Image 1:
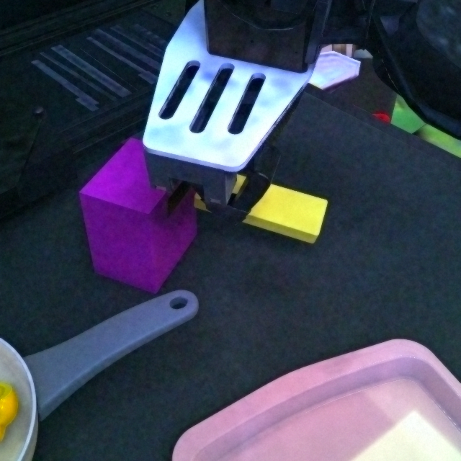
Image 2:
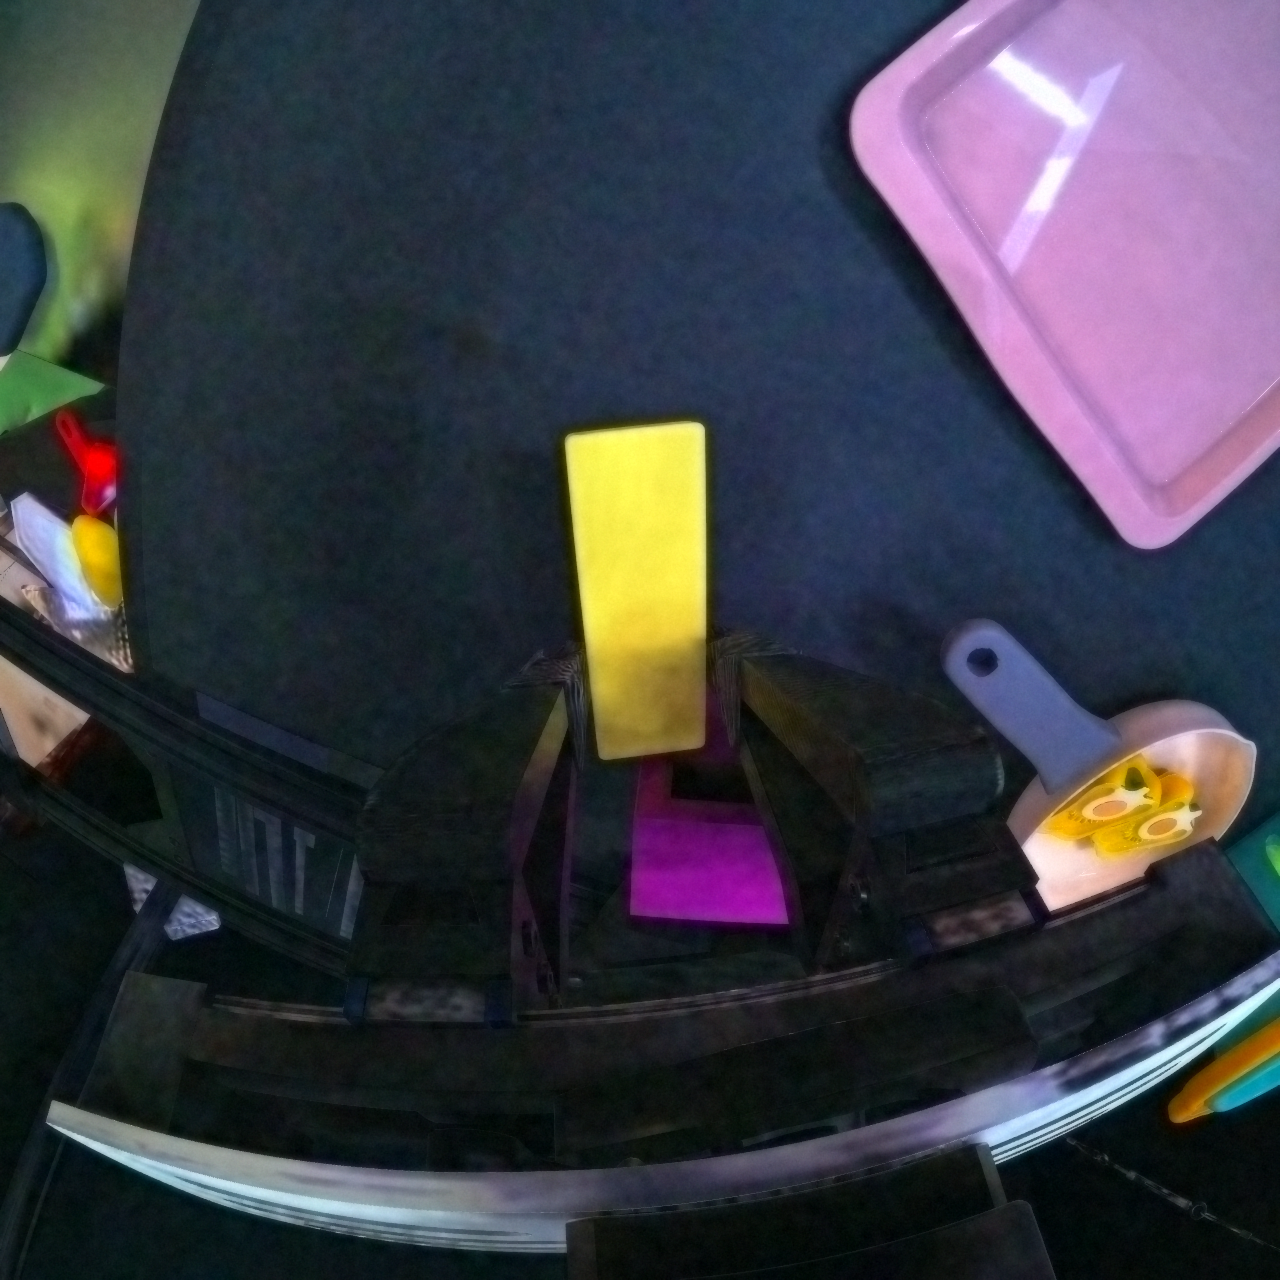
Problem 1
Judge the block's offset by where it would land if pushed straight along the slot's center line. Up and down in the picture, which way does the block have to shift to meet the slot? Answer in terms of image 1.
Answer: Down

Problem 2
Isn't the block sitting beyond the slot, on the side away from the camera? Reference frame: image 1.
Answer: Yes

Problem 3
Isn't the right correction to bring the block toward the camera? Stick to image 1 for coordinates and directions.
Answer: Yes

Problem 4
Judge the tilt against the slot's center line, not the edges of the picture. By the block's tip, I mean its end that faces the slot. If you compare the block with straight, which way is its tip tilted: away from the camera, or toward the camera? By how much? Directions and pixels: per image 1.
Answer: Toward the camera, 8 degrees

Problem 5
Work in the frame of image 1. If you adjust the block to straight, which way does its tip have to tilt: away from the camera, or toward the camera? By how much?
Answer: Away from the camera, 8 degrees

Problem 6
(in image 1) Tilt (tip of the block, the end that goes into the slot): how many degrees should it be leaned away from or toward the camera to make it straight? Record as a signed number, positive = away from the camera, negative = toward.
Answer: 8°
